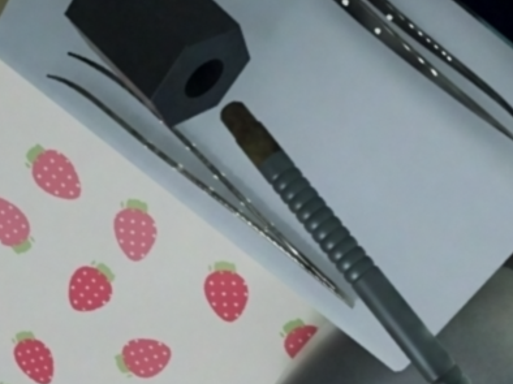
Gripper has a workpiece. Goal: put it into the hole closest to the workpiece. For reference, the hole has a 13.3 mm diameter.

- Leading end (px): [228, 107]
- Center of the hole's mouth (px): [204, 78]
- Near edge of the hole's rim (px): [195, 69]
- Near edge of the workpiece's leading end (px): [224, 104]
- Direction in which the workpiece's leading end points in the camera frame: [-0.63, -0.76, 0.16]
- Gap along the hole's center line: 14 mm
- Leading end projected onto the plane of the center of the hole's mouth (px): [193, 73]
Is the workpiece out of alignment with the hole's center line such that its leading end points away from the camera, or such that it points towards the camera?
Towards
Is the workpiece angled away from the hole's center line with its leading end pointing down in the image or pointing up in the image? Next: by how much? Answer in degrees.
Up, 7 deg
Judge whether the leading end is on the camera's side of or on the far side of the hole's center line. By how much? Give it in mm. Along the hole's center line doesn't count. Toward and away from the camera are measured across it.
Camera's side, 6 mm
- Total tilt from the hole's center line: 7 deg
